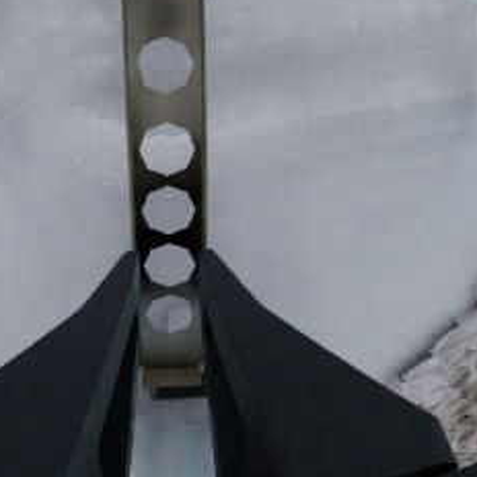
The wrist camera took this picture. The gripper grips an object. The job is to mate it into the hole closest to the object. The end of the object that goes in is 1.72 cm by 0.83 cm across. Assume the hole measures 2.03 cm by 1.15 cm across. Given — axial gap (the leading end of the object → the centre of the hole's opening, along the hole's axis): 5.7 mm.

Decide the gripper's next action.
Swing the object's tail end 7° further from the camera, pivoting on its leading end. Twist it 2° anticlockwise, as seen from its tail end. Shift the object 4.9 mm to the right and 3.1 mm further from the camera. Then push it straight in.
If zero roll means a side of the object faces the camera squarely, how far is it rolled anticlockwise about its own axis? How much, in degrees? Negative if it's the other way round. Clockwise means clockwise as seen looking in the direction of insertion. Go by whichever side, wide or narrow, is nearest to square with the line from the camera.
0
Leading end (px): (171, 376)
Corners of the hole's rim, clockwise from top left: (153, 375), (223, 370), (229, 393), (153, 398)
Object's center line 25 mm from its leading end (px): (170, 306)
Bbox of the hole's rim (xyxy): [153, 370, 229, 398]
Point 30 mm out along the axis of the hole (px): (188, 295)
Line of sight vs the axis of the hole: 51°
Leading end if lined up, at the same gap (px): (189, 369)
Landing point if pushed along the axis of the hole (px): (172, 391)
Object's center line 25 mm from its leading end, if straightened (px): (169, 299)
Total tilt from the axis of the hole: 7°
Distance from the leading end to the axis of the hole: 5.8 mm
